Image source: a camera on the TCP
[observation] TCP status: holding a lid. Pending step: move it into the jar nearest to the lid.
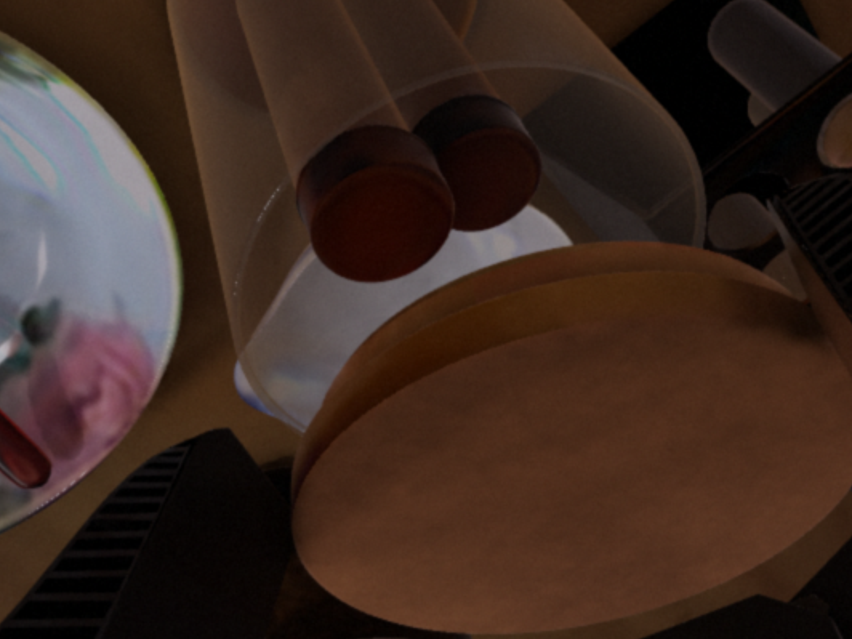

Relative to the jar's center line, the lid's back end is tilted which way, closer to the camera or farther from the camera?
Farther
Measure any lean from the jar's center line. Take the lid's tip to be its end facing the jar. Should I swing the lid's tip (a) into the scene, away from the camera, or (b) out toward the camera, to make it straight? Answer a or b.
a
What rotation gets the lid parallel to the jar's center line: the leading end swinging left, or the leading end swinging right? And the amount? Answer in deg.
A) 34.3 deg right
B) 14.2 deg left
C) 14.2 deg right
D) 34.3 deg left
B
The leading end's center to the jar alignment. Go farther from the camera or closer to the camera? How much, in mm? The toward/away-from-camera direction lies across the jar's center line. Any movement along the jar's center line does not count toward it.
Closer, 12 mm
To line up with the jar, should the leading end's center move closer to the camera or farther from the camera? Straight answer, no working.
Closer
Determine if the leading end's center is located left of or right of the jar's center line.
Right
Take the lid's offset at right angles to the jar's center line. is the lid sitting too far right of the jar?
yes
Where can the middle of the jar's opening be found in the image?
[488, 282]
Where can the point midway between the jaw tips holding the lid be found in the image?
[514, 282]
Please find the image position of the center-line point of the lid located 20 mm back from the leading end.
[594, 502]
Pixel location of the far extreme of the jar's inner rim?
[562, 419]
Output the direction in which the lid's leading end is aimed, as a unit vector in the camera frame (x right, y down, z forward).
[-0.19, -0.67, 0.71]
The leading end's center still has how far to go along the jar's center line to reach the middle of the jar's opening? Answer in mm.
28 mm
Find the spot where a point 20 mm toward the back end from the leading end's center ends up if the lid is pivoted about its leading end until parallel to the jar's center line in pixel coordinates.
[617, 485]
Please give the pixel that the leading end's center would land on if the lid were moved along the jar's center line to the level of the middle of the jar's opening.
[523, 312]
